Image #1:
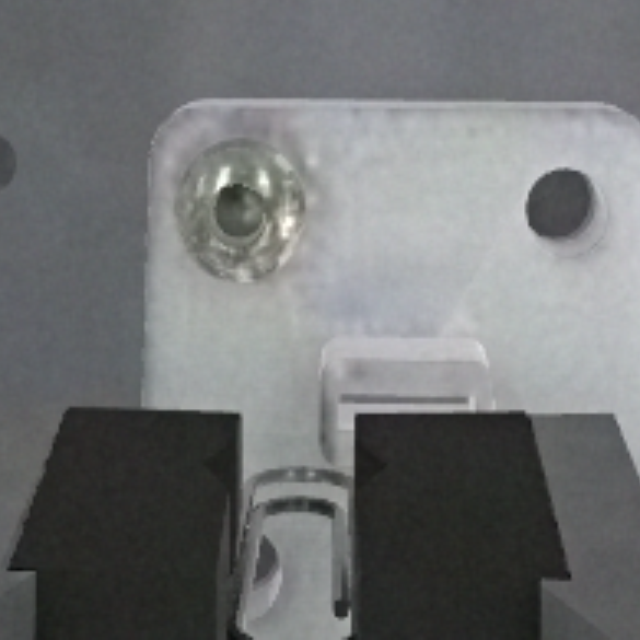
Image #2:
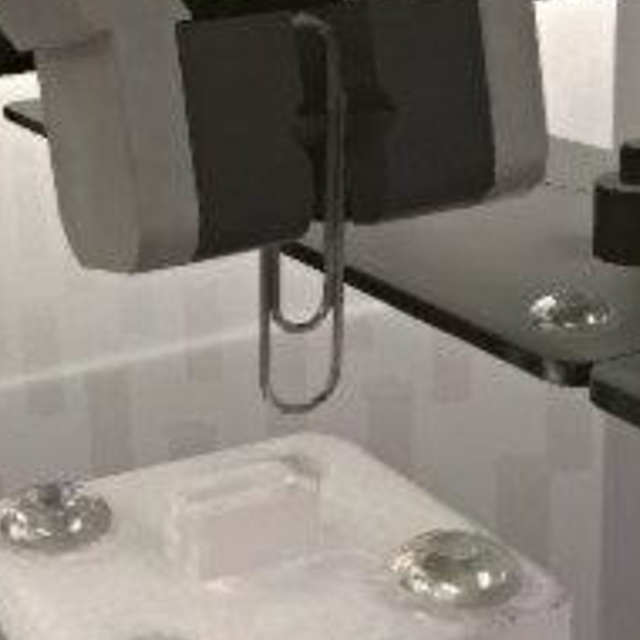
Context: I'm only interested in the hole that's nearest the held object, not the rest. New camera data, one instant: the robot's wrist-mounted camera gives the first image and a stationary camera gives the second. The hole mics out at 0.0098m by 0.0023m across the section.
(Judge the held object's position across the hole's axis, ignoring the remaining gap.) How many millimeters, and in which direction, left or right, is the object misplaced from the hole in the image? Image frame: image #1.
7.3 mm, left
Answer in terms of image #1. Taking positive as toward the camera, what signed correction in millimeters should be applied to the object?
+2.5 mm
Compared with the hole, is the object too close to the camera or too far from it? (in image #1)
Too far
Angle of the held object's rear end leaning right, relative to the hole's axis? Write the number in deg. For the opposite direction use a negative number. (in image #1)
1
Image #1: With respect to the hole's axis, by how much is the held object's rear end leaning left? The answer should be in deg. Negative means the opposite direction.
-1
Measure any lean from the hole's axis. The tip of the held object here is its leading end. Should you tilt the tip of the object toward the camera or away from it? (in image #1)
toward
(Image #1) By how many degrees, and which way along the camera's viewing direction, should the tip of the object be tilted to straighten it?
6° toward the camera
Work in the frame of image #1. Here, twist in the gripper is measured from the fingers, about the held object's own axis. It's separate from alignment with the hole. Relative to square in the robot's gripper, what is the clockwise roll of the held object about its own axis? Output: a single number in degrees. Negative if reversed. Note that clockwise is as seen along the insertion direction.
0
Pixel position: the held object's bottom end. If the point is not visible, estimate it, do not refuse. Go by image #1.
(302, 473)
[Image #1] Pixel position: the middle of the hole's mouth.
(406, 413)
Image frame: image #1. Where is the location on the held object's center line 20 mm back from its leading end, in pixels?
(294, 562)
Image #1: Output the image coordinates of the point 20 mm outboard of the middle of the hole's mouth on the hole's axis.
(419, 527)
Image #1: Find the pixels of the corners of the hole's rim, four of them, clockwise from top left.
(338, 395), (475, 396), (475, 432), (338, 430)
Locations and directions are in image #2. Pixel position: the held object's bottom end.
(300, 413)
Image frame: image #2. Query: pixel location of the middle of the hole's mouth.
(239, 485)
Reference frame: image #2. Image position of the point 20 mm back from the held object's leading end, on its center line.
(303, 194)
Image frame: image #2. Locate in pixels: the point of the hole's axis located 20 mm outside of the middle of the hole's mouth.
(229, 256)
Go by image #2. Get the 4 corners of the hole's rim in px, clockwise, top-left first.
(180, 493), (284, 468), (297, 478), (192, 503)
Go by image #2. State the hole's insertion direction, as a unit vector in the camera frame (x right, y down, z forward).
[0.08, 0.95, 0.31]
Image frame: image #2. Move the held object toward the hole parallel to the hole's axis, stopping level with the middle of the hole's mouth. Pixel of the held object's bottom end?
(302, 456)
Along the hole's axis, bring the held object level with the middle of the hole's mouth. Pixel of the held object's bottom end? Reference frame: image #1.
(304, 452)
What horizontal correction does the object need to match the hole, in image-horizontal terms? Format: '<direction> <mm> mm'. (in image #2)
left 5.3 mm
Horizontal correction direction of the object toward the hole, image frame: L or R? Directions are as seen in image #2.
L
